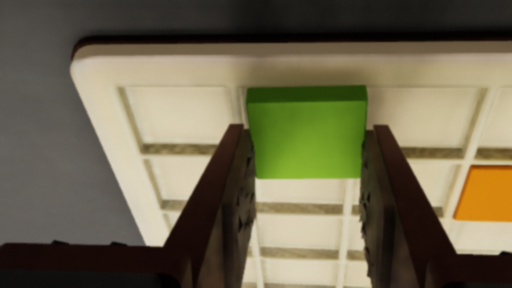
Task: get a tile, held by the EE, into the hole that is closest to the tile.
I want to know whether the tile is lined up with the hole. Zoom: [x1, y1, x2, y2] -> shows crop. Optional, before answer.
[190, 0, 450, 260]
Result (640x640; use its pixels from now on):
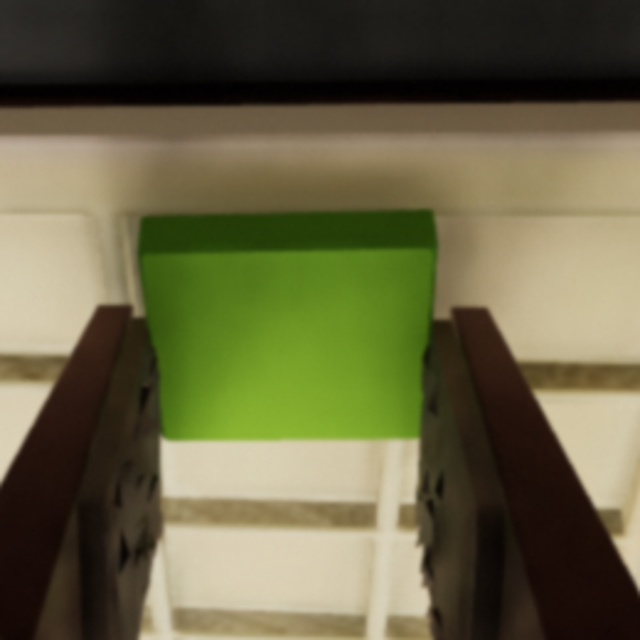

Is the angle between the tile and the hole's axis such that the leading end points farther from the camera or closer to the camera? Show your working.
If it were straight, the tile would be seen about 50° from end-on
It's seen about 45° from end-on
Its back end leans 50 - 45 = 5° closer to the camera, so its leading end points farther from the camera
Answer: farther

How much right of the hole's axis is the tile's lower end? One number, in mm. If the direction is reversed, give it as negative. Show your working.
Leading end at (289, 317), hole at (262, 305)
Gap along the axis ≈ 5.1 mm
Pushed straight in, it lands at (290, 276)
Its miss has a component of 27.3 px right
Scale that way ≈ 10.2 px/mm
Offset = 27.3 / 10.2 = 2.7 mm
Answer: +2.7

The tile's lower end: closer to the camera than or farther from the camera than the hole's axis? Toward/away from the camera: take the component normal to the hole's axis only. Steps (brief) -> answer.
Leading end at (289, 317), hole at (262, 305)
Gap along the axis ≈ 5.1 mm
Pushed straight in, it lands at (290, 276)
Its miss has a component of 30.6 px closer to the camera
Scale that way ≈ 6.62 px/mm
Offset = 30.6 / 6.62 = 4.6 mm
Answer: closer

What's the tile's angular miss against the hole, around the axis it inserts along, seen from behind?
2 degrees counterclockwise

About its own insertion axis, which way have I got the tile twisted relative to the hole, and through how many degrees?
Counterclockwise, through 2 degrees.

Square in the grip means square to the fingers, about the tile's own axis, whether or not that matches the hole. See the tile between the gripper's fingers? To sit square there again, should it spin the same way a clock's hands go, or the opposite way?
It should spin the same way as a clock's hands, by 2°.

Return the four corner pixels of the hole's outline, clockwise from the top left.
(116, 210), (407, 215), (390, 389), (138, 382)

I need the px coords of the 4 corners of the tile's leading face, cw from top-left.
(139, 215), (435, 209), (422, 407), (164, 409)

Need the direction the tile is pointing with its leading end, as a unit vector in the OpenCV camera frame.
[0.06, -0.72, 0.69]
